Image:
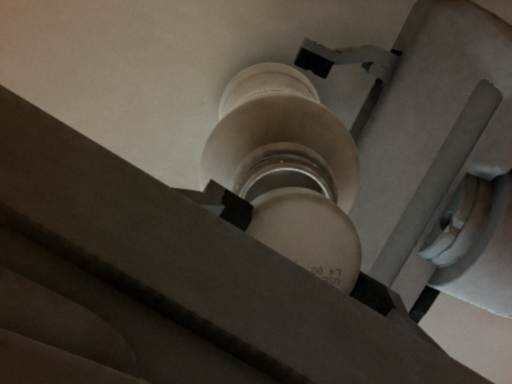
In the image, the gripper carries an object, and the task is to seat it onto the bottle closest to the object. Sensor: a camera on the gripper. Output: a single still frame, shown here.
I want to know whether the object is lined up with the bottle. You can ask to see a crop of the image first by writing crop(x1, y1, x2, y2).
crop(210, 130, 420, 340)
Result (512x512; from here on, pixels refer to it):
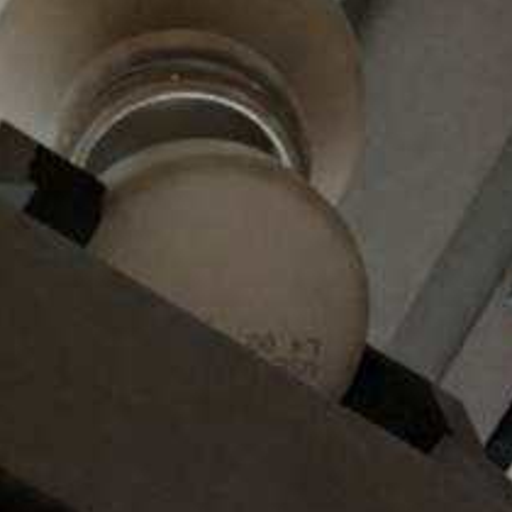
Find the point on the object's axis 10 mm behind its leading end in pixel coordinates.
(209, 310)
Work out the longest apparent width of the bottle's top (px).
237
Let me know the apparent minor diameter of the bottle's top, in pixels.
218
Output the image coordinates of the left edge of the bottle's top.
(67, 217)
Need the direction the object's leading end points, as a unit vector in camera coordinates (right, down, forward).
[-0.06, -0.13, 0.99]
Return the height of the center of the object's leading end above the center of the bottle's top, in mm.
21.7
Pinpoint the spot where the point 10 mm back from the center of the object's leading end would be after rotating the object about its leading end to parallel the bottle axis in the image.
(203, 327)
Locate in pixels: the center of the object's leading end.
(198, 291)
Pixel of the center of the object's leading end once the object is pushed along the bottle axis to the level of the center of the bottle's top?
(187, 224)
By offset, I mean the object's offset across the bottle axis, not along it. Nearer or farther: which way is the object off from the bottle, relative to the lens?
Farther
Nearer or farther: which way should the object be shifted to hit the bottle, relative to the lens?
Nearer
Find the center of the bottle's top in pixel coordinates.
(184, 199)
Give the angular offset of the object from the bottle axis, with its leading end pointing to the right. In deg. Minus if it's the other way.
-5.2
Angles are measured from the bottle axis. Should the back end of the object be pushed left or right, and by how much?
Left, 5.2°
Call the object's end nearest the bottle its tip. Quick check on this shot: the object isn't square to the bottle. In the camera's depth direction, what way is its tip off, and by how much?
Away from the camera, 11.5°
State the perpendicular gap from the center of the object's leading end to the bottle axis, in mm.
3.9
